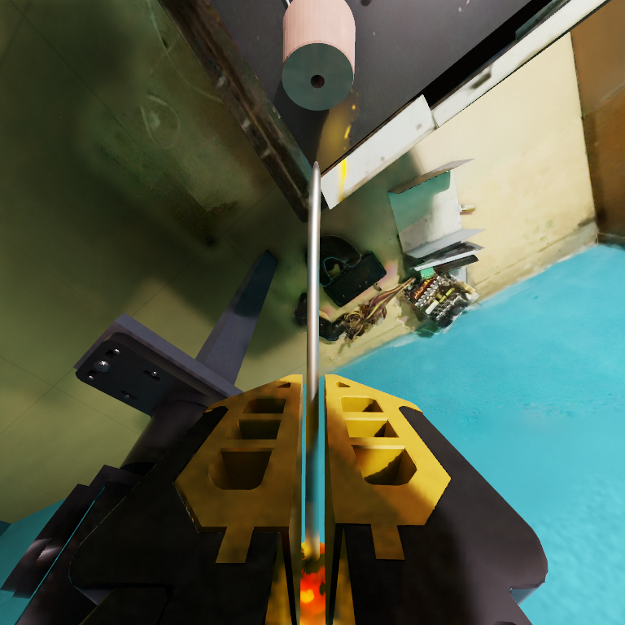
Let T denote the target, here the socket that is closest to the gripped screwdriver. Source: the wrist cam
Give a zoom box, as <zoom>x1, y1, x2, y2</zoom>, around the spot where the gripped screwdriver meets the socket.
<zoom>200, 20, 430, 250</zoom>
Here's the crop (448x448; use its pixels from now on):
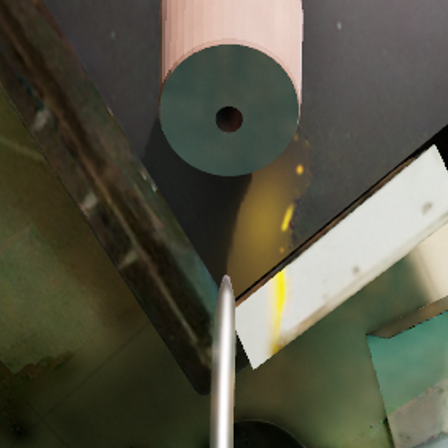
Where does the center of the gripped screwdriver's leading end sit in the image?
(226, 277)
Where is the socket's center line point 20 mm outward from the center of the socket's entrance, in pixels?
(227, 217)
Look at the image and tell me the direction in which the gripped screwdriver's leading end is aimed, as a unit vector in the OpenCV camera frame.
[0.01, -1.00, 0.10]
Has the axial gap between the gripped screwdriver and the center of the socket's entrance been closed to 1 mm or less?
no
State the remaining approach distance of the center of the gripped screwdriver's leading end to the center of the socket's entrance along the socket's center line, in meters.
0.0326 m
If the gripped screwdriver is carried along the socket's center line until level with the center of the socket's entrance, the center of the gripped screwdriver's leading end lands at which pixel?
(228, 120)
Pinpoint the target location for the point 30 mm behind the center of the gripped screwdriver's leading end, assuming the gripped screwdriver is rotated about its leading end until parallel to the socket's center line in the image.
(223, 418)
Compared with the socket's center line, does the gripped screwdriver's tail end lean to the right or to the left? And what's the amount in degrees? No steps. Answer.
0°
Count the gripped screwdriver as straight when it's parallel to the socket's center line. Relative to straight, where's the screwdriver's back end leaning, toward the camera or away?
It's leaning toward the camera.
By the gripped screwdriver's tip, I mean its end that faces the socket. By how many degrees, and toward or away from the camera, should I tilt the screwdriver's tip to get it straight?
8 degrees, toward the camera.
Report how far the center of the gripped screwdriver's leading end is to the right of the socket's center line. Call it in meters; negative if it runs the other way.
0.0000
